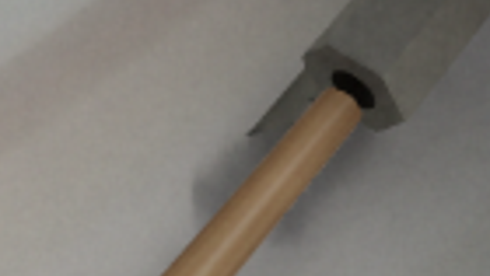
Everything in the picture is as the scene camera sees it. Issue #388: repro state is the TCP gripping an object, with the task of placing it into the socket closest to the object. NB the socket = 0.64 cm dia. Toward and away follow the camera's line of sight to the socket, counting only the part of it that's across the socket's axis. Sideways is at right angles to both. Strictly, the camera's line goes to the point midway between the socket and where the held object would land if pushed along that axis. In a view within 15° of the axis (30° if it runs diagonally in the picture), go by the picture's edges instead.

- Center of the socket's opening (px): (353, 90)
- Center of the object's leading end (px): (344, 103)
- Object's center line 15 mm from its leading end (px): (269, 191)
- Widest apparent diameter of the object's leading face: 47 px
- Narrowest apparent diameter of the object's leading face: 23 px
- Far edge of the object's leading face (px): (336, 112)
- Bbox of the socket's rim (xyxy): [330, 70, 375, 109]
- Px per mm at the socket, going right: 8.4
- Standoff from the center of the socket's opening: 1 mm
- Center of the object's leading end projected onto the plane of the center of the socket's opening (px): (350, 95)
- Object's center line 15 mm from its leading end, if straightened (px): (268, 195)
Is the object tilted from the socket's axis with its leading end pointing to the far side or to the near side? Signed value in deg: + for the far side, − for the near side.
4
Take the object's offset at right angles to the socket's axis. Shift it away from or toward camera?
Toward
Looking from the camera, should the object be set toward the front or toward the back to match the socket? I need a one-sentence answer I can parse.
It should be set toward the front.
